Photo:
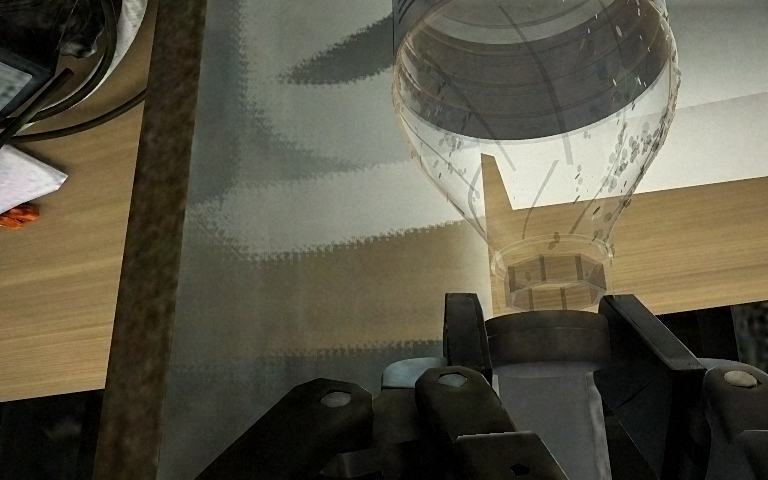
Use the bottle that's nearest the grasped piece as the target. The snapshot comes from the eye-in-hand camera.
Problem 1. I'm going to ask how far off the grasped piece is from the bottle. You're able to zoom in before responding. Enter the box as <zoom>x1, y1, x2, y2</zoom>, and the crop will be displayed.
<zoom>440, 210, 680, 450</zoom>
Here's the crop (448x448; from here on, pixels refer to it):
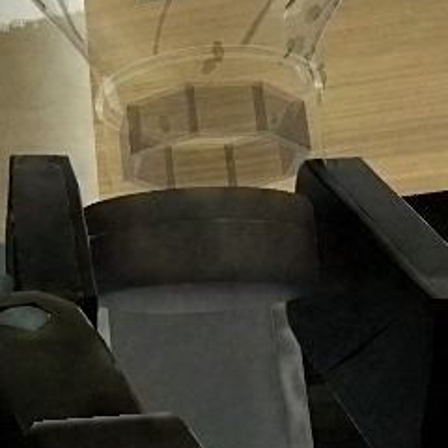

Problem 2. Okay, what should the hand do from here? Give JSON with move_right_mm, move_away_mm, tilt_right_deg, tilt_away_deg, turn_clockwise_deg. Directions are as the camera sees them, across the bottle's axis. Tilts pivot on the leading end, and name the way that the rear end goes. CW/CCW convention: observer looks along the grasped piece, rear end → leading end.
{"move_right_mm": 3.2, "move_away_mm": -0.3, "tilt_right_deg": 1, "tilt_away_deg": -7, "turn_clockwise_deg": 0}
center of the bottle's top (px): (215, 165)
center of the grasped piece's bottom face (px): (190, 211)
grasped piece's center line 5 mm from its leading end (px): (194, 256)
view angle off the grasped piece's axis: 79°
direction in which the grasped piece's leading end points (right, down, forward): [-0.02, -0.95, 0.31]
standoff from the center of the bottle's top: 0.005 m
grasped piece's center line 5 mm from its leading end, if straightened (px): (195, 255)
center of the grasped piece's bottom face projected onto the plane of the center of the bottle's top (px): (185, 169)
